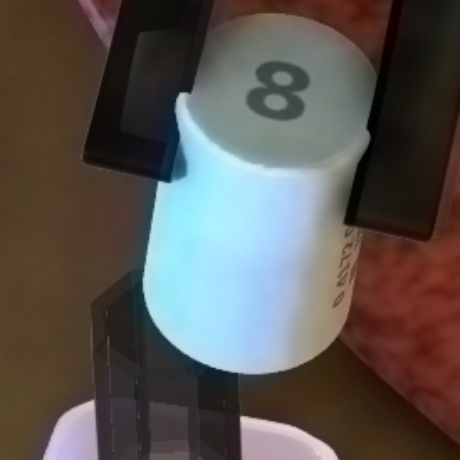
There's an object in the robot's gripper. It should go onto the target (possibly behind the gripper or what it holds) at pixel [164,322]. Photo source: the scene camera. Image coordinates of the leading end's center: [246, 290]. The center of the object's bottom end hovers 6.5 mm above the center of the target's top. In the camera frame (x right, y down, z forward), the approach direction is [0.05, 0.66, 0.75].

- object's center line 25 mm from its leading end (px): [276, 109]
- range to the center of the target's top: 50.1 cm
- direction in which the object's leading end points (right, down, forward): [-0.06, 0.60, 0.80]
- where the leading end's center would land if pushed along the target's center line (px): [247, 340]
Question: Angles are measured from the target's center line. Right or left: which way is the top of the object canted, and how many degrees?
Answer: Right, 6.2 degrees
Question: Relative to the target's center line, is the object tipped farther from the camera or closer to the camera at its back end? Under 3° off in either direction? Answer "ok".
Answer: closer
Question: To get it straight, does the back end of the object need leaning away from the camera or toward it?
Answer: Away from the camera
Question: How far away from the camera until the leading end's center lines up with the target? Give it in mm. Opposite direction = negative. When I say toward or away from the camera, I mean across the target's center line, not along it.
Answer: 2.2
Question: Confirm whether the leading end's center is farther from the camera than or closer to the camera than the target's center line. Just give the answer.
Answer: closer
